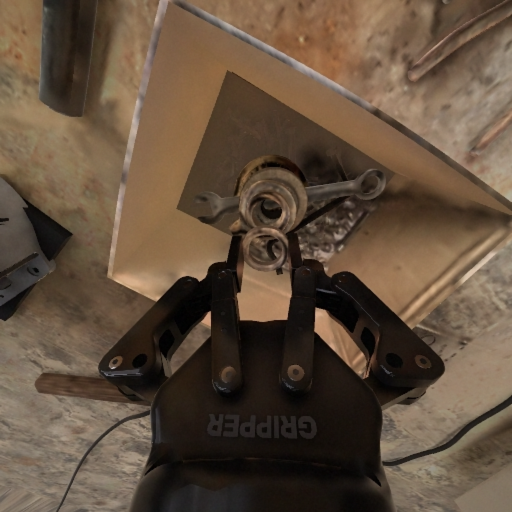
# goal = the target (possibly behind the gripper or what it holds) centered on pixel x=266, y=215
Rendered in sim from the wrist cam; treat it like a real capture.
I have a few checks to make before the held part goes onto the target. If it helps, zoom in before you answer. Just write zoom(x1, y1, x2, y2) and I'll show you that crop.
zoom(190, 170, 320, 300)
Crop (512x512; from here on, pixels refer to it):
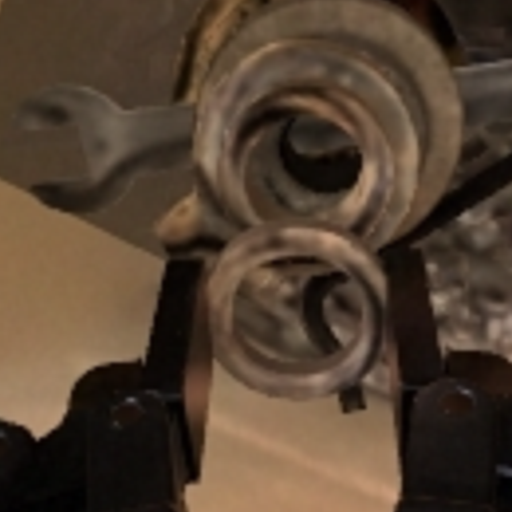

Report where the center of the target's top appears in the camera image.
(303, 180)

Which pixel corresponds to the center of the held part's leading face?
(297, 305)

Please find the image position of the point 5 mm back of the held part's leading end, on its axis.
(297, 317)

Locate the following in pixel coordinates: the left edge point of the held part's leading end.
(203, 304)

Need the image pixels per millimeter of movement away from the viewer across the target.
4.9

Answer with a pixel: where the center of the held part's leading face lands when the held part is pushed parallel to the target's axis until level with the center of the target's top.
(298, 269)

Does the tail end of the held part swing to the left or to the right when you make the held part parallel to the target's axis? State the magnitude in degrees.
0 degrees

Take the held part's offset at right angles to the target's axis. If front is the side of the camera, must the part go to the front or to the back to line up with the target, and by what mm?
To the front, 19.1 mm.

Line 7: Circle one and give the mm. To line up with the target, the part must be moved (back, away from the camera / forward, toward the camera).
Forward, toward the camera, 19.1 mm

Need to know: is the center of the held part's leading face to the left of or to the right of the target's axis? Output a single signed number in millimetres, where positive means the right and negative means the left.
-0.7

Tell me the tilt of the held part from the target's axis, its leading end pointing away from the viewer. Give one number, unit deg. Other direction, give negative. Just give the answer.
1

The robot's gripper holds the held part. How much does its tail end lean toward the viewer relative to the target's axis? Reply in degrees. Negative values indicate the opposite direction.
1
